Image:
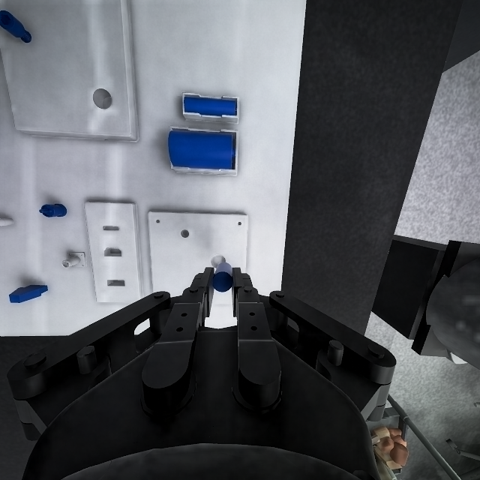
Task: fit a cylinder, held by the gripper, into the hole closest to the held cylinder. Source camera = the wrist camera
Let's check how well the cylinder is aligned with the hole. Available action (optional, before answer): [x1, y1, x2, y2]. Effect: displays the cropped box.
[180, 230, 280, 330]
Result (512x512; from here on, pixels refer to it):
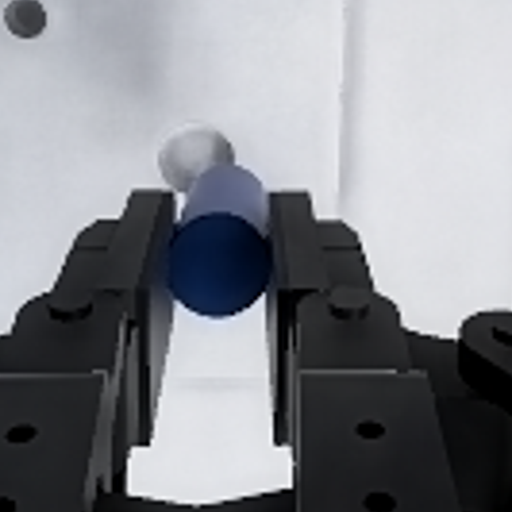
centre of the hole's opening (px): x=196, y=160
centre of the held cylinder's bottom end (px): x=227, y=203
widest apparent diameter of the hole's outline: 76 px
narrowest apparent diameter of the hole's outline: 71 px
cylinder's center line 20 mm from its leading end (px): x=224, y=224
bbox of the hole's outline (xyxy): [158, 124, 233, 196]
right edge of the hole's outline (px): x=233, y=164
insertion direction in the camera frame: [-0.06, -0.20, 0.98]
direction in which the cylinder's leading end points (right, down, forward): [-0.06, -0.03, 1.00]
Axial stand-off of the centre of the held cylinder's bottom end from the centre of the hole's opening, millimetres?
Unclear at this size: roughly 21 to 44 mm. A closer look would settle it.
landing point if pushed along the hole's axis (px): x=229, y=160
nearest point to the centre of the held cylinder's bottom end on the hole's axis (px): x=189, y=203
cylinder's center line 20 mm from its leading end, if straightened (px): x=225, y=243
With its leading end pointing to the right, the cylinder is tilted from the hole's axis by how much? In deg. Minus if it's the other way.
2
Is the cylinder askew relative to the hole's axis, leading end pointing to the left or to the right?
right
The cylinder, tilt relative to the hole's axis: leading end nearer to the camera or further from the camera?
further
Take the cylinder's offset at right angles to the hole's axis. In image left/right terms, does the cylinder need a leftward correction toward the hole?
Yes
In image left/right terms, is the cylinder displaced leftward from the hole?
No
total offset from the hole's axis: 7.7 mm
